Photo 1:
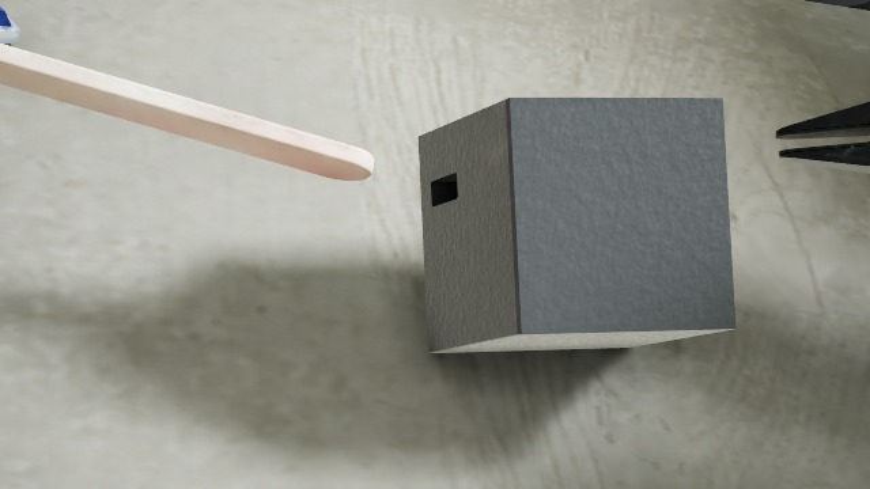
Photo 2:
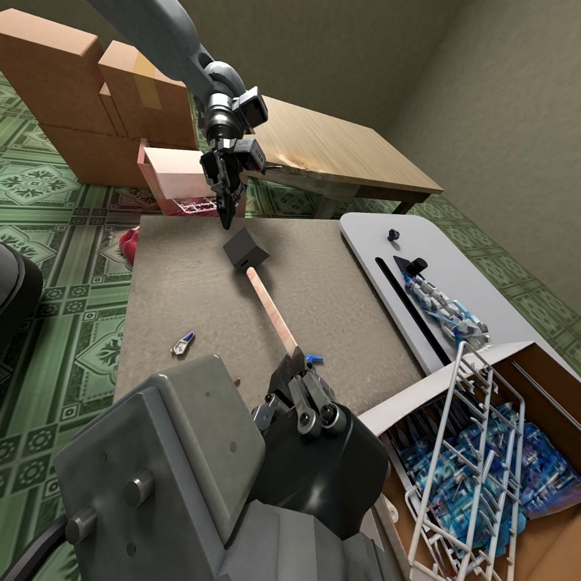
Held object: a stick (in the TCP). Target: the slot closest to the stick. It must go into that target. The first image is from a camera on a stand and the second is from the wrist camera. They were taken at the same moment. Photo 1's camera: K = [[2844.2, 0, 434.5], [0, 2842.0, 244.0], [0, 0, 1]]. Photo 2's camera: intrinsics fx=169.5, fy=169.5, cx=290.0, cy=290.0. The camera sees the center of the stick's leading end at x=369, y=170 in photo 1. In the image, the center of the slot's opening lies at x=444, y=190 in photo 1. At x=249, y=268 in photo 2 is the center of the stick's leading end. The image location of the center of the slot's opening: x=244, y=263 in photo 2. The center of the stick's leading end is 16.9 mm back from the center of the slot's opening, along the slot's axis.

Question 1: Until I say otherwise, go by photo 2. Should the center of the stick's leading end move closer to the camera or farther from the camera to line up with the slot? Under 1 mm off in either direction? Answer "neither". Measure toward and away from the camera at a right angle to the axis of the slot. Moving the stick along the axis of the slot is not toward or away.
farther

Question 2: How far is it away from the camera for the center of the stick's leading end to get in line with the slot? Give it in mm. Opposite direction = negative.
+4.7

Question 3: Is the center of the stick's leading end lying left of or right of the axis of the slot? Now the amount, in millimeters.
1.7 mm right

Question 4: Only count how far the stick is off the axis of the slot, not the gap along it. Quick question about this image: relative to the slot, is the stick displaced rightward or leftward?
It's displaced rightward.

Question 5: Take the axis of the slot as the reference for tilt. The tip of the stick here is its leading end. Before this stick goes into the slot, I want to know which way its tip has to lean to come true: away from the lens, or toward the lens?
Toward the lens

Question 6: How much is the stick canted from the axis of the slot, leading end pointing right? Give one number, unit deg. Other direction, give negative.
+1

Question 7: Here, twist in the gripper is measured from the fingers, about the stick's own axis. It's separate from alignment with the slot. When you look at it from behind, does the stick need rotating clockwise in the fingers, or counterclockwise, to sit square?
clockwise

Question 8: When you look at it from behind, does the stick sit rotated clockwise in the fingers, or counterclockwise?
counterclockwise
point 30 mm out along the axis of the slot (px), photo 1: x=303, y=191
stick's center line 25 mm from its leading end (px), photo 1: x=255, y=137
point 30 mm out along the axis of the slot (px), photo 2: x=252, y=276
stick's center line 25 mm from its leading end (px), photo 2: x=254, y=278
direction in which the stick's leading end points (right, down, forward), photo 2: [-0.47, -0.68, 0.57]
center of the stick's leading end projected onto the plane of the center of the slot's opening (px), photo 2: x=244, y=261
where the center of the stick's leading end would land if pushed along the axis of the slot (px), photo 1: x=448, y=170

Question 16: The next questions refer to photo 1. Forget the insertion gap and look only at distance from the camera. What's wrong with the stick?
Too close to the camera.
